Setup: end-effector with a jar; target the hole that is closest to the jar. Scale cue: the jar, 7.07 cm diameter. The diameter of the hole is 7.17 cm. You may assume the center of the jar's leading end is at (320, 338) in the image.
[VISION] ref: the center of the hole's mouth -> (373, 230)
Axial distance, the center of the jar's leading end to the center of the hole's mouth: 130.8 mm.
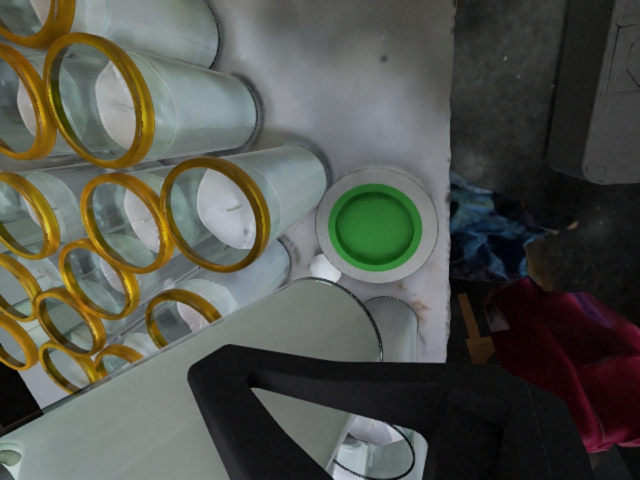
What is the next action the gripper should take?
Swing the jar's rear end 15° right and 6° away from the camera, pivoting on its leading end. Move the jar 6.6 mm right and 22.1 mm towards the camera. Then push it straight in.
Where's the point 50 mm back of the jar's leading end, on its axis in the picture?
(261, 395)
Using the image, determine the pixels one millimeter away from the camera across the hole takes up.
1.0
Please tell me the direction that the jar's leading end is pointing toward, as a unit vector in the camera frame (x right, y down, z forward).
[0.48, -0.16, 0.86]
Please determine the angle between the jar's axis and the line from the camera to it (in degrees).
40°
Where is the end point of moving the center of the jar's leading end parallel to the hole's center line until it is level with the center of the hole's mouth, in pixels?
(358, 247)
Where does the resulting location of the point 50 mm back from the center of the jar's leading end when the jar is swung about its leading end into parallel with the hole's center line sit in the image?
(285, 422)
